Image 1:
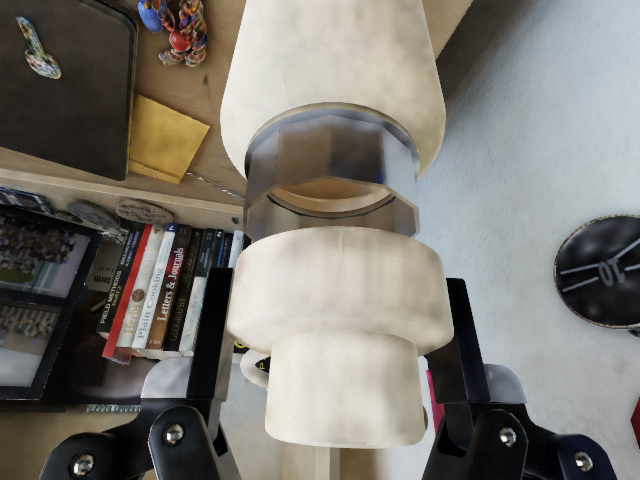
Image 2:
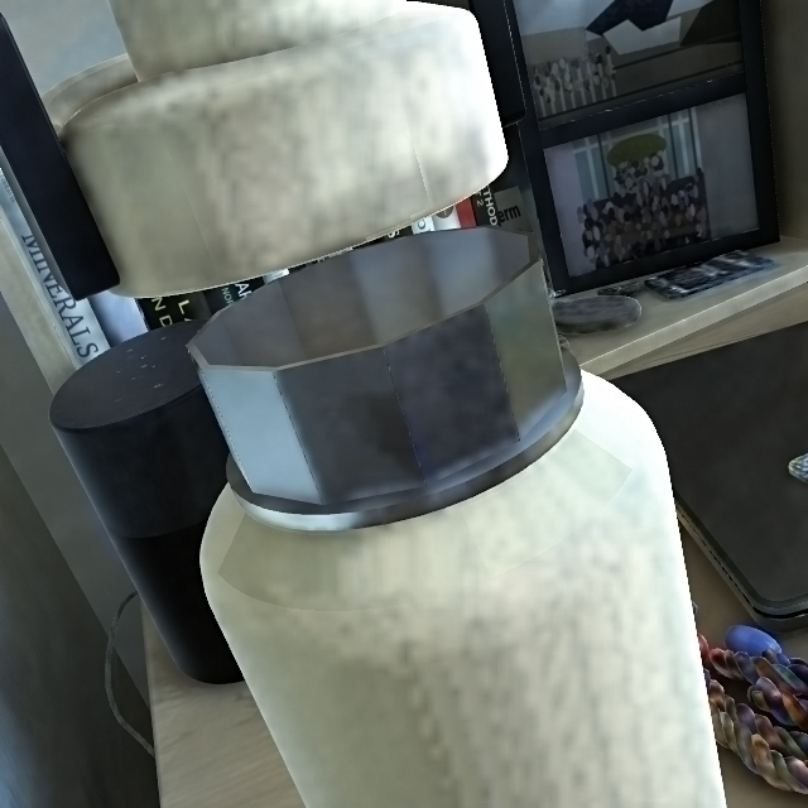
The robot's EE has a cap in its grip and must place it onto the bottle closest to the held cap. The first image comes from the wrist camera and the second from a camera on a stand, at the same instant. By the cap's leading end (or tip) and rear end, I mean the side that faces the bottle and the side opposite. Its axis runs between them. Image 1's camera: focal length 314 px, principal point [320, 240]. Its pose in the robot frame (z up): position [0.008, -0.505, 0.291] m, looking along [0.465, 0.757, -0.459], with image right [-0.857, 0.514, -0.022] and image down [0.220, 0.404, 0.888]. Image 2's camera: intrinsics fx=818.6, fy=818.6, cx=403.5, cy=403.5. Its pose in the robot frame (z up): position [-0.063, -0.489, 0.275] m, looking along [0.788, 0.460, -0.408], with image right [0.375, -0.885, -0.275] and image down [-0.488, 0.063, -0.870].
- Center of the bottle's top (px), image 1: [329, 231]
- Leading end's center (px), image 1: [338, 272]
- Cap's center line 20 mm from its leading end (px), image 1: [337, 330]
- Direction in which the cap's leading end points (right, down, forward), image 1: [0.03, -0.90, 0.44]
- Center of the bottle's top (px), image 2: [362, 289]
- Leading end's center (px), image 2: [307, 219]
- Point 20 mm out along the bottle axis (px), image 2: [326, 176]
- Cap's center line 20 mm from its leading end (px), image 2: [267, 100]
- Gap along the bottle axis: 14 mm
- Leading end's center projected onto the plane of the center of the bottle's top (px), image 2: [332, 293]
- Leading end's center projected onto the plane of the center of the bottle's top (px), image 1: [337, 238]

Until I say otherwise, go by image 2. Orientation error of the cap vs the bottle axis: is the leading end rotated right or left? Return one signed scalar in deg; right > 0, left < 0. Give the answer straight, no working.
0

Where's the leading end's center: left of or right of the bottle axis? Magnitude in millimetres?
Left, 5 mm

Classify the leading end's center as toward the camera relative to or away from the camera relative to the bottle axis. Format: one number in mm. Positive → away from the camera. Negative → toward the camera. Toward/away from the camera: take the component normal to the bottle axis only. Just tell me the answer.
3

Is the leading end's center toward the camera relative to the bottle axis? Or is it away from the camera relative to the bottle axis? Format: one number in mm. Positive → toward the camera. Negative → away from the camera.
-3

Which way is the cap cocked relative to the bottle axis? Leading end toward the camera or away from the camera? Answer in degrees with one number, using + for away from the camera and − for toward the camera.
-1

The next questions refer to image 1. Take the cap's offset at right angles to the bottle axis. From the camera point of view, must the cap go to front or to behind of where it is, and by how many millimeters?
To front, 5 mm

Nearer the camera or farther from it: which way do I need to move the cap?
Nearer the camera.
